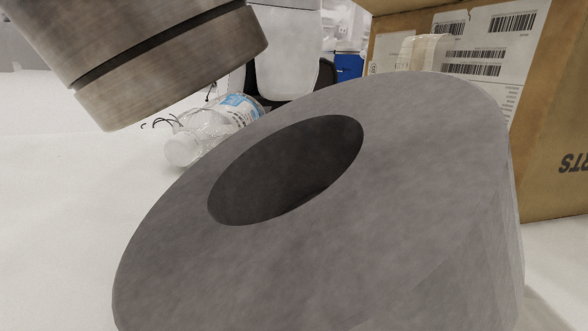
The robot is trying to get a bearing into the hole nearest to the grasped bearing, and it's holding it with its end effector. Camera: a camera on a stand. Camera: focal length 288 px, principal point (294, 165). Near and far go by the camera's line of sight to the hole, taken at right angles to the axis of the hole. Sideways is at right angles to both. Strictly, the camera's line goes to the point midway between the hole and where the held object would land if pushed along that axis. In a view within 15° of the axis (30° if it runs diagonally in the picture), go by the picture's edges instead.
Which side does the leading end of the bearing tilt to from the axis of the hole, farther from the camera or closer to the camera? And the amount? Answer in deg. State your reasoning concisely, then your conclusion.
If it were straight, the bearing would be seen about 86° from end-on
It's seen about 86° from end-on
Its back end leans 86 - 86 = 0°
So: 0°
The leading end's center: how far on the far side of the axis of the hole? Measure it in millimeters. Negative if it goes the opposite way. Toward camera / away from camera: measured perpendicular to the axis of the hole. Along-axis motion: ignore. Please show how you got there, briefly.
Leading end at (190, 85), hole at (281, 161)
Gap along the axis ≈ 31.2 mm
Pushed straight in, it lands at (245, 168)
Its miss has a component of 12.7 px farther from the camera
Scale that way ≈ 1.22 px/mm
Offset = 12.7 / 1.22 = 10.4 mm
So: 10.4
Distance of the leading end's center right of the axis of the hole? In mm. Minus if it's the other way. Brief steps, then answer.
Leading end at (190, 85), hole at (281, 161)
Gap along the axis ≈ 31.2 mm
Pushed straight in, it lands at (245, 168)
Its miss has a component of 33.6 px left
Scale that way ≈ 3.07 px/mm
Offset = 33.6 / 3.07 = 10.9 mm
So: -10.9
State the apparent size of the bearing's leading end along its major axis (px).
187
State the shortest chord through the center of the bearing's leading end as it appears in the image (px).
14
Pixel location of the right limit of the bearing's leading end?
(267, 45)
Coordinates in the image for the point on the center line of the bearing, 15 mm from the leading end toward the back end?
(158, 34)
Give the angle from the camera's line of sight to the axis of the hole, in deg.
65
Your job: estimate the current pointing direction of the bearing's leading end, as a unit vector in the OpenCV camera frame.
[0.41, 0.79, 0.44]
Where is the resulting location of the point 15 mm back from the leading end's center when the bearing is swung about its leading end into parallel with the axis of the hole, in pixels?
(156, 35)
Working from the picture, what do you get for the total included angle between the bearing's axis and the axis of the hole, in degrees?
2
